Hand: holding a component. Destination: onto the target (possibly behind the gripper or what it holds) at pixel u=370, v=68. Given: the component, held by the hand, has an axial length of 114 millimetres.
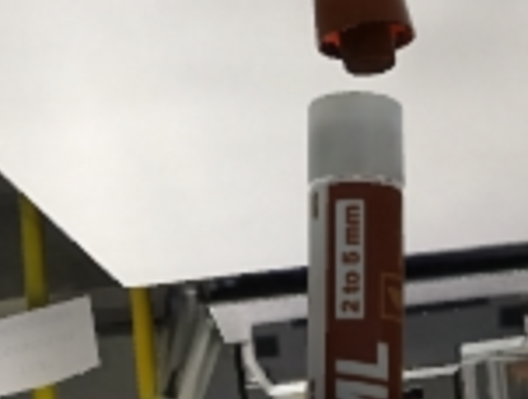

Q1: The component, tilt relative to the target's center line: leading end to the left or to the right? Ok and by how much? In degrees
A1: right, 8°
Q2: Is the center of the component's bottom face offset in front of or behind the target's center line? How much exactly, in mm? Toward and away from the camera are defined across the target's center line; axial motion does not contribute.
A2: behind, 1 mm
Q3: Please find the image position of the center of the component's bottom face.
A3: x=355, y=107
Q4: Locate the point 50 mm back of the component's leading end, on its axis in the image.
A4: x=354, y=376
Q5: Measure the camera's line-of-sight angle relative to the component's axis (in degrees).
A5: 70°
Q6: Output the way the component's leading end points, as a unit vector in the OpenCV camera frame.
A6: [0.04, -0.99, 0.13]
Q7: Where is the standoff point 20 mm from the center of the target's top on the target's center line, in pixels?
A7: x=387, y=170
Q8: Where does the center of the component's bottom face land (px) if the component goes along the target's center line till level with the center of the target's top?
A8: x=349, y=72
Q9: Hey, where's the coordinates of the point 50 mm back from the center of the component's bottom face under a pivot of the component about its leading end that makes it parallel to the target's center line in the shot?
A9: x=393, y=375
